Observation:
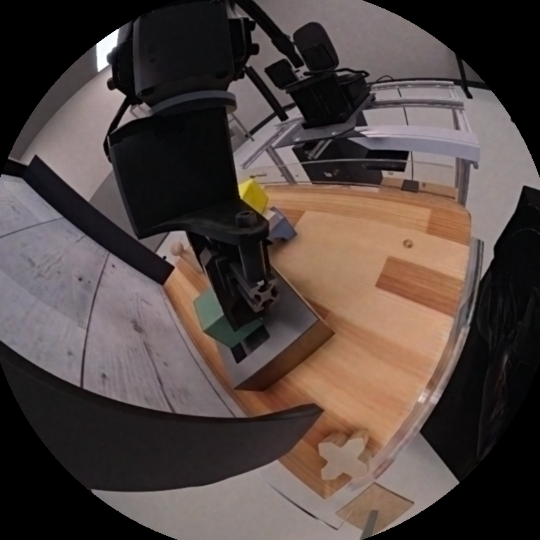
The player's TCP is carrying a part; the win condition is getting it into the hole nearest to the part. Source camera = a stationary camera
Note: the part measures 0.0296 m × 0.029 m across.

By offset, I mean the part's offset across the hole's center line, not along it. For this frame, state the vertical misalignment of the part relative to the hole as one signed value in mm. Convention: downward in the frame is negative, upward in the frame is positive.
+6.2 mm

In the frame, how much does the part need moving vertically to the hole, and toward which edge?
6.2 mm, toward the bottom edge

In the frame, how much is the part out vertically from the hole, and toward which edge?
6.2 mm, toward the top edge

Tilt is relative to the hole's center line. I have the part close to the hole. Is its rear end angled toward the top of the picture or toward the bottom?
Top

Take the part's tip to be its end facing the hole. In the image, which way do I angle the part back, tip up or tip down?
Tip up

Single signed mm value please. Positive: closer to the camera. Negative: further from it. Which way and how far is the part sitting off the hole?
-6.5

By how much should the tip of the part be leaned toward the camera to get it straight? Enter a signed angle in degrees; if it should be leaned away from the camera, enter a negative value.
3.9°

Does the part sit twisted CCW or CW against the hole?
It sits twisted 3.0° CCW.
